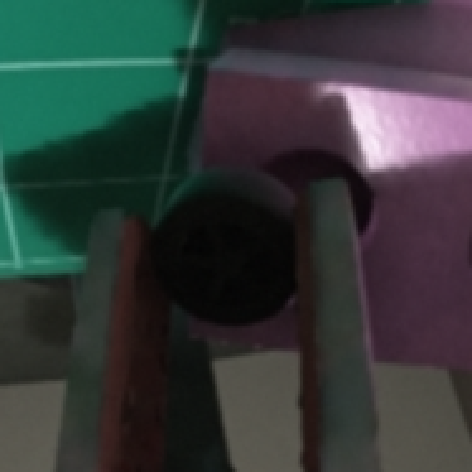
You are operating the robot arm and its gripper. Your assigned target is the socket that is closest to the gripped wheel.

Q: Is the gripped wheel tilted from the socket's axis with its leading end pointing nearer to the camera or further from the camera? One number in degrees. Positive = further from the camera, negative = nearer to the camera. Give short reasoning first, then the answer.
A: If it were straight, the gripped wheel would be seen about 26° from end-on
It's seen about 29° from end-on
Its rear end leans 29 - 26 = 3° further from the camera, so its leading end points nearer to the camera
So: -3
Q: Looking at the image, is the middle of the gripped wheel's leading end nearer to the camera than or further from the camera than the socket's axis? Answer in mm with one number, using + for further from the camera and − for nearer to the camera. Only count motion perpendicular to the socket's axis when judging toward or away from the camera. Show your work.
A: Leading end at (236, 231), socket at (307, 215)
Gap along the axis ≈ 14.6 mm
Pushed straight in, it lands at (247, 199)
Its miss has a component of 4.4 px nearer to the camera
Scale that way ≈ 4.88 px/mm
Offset = 4.4 / 4.88 = 0.9 mm
So: -0.9
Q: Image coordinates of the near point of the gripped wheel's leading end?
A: (248, 164)
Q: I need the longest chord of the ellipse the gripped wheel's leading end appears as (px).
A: 146
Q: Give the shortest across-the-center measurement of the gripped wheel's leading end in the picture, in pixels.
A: 127
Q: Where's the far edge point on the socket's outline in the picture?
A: (293, 275)
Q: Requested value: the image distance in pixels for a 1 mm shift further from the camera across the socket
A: 4.9
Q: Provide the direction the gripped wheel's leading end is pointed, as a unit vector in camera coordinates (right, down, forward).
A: [0.18, -0.37, 0.91]
